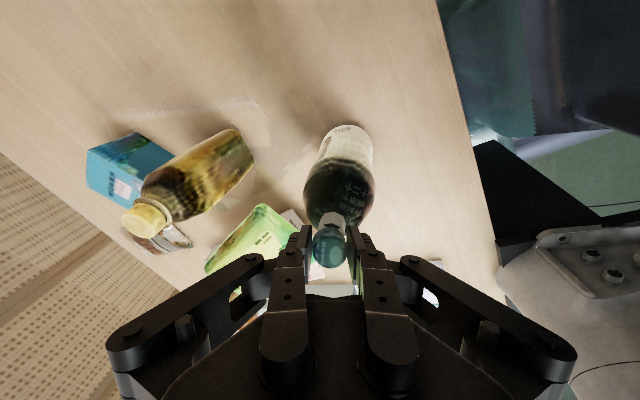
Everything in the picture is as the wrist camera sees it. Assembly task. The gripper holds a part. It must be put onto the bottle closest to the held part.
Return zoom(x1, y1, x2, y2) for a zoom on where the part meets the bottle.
zoom(270, 180, 370, 280)
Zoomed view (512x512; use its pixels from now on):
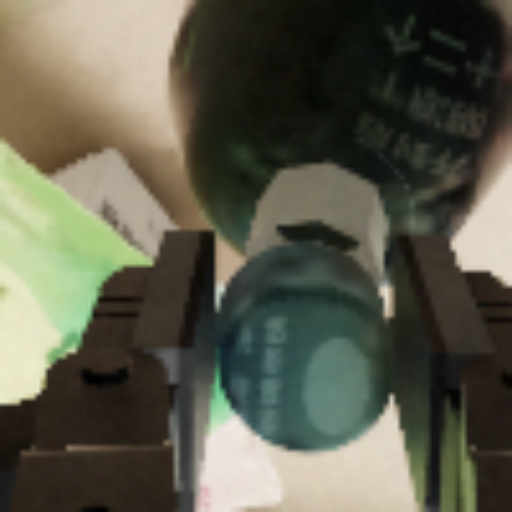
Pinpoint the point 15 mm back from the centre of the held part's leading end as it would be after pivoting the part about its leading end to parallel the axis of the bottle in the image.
x=287, y=406
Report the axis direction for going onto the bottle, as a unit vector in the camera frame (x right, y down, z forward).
[0.17, -0.56, 0.81]
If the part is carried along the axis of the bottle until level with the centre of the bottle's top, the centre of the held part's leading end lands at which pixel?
x=311, y=273
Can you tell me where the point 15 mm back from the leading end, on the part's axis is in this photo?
x=307, y=373
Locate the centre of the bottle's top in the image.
x=312, y=264
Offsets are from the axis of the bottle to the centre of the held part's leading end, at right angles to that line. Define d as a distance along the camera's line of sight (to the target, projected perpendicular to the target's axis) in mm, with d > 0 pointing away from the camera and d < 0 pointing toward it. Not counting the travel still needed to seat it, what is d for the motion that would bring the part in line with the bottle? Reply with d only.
-1.7
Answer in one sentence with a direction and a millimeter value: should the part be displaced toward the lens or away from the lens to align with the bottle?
It should be displaced 1.7 mm toward the lens.
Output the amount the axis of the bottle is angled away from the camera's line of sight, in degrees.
43°
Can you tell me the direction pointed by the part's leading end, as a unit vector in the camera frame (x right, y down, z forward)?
[0.00, -0.24, 0.97]
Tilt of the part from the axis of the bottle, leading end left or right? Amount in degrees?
left, 6°
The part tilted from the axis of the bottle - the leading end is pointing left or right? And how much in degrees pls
left, 6°
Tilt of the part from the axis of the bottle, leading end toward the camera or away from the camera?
away
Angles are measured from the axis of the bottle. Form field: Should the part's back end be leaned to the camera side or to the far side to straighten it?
The back end should be leaned 22° to the far side.
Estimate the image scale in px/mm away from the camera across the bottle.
5.1
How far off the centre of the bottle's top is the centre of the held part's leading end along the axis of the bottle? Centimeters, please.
1.00 cm
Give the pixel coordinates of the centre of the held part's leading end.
x=302, y=322
